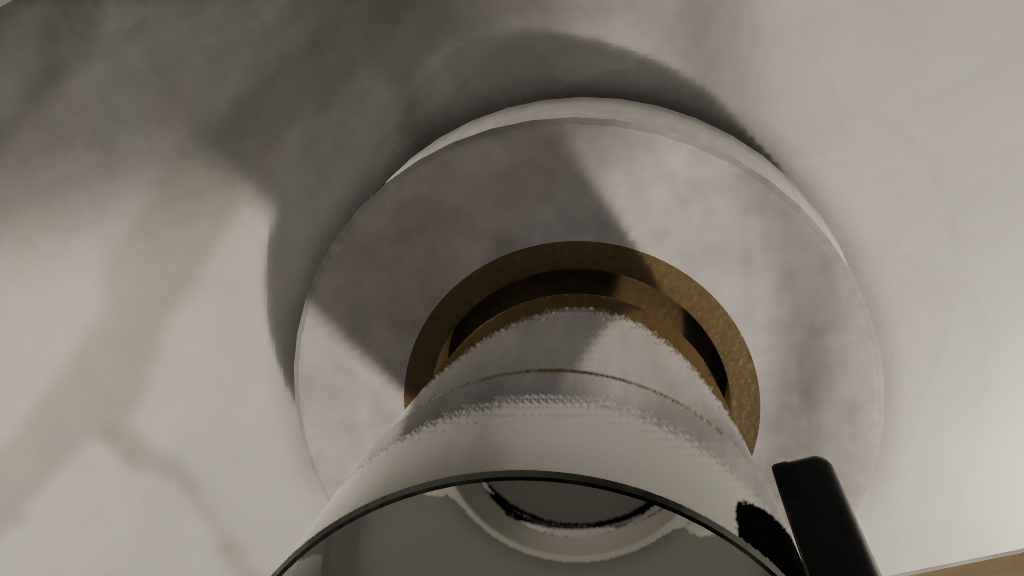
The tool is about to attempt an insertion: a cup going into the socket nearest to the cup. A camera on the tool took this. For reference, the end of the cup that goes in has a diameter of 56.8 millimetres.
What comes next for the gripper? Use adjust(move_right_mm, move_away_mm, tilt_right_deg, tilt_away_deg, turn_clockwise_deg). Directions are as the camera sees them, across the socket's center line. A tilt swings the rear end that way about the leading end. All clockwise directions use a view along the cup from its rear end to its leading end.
adjust(-0.1, 4.7, -2, 4, 0)
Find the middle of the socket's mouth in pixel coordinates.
[578, 411]
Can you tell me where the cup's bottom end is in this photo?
[576, 423]
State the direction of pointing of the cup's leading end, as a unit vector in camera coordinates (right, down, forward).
[0.10, -0.27, 0.96]
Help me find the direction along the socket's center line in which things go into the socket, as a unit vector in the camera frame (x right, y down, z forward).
[0.14, -0.33, 0.93]
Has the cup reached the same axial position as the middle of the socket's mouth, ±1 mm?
no
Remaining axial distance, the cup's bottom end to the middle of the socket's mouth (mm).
15 mm
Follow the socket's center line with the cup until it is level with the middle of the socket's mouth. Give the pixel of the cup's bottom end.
[582, 390]
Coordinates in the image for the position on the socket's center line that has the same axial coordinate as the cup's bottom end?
[571, 444]
